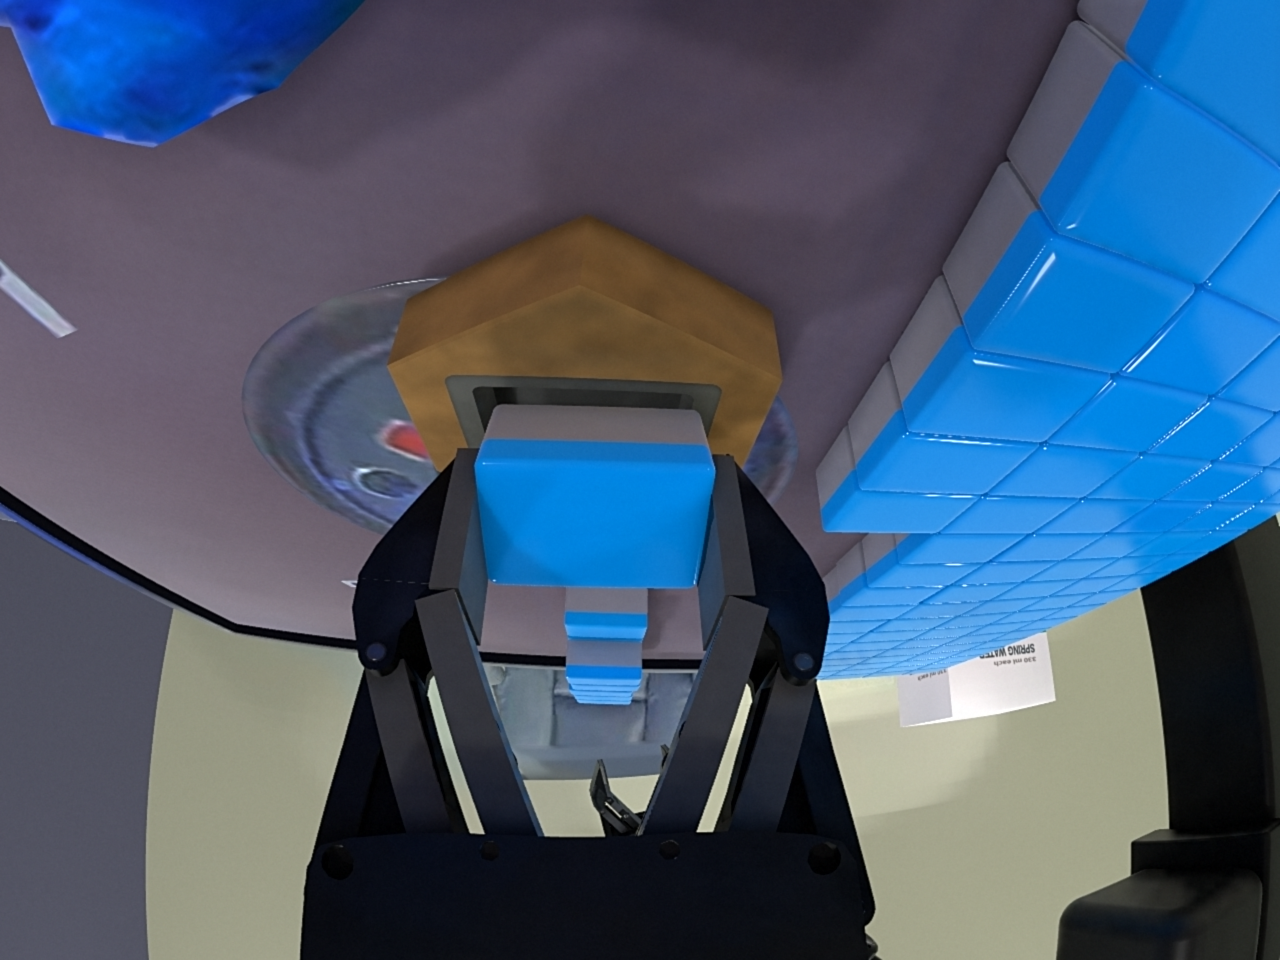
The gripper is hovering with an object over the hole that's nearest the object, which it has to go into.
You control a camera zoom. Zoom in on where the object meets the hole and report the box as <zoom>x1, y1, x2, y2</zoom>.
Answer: <zoom>350, 210, 840, 700</zoom>
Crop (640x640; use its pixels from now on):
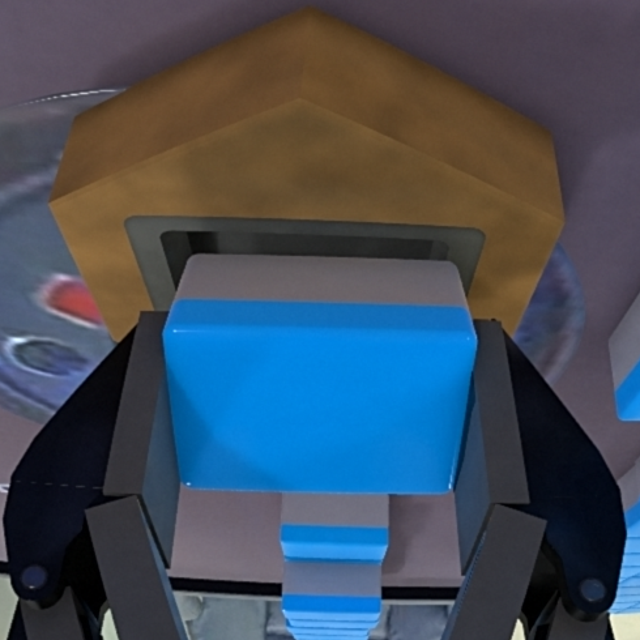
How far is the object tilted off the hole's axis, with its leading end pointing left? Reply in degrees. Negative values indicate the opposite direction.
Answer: 0
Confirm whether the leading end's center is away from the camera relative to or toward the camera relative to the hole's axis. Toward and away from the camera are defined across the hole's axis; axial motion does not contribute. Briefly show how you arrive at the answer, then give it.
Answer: Leading end at (320, 335), hole at (304, 290)
Gap along the axis ≈ 11.8 mm
Pushed straight in, it lands at (323, 285)
Its miss has a component of 6.1 px toward the camera
Scale that way ≈ 2.49 px/mm
Offset = 6.1 / 2.49 = 2.4 mm
Final answer: toward
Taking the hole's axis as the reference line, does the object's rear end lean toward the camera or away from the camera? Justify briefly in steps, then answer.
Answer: If it were straight, the object would be seen about 62° from end-on
It's seen about 33° from end-on
Its rear end leans 62 - 33 = 29° toward the camera, so its leading end points away from the camera
Final answer: toward
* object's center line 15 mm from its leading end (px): (319, 380)
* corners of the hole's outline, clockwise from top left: (157, 230), (451, 240), (425, 340), (188, 330)
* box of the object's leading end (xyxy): [186, 250, 458, 410]
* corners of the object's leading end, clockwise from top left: (186, 250), (458, 258), (438, 410), (198, 404)
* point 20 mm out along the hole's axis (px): (299, 377)
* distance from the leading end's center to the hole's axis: 4.5 mm
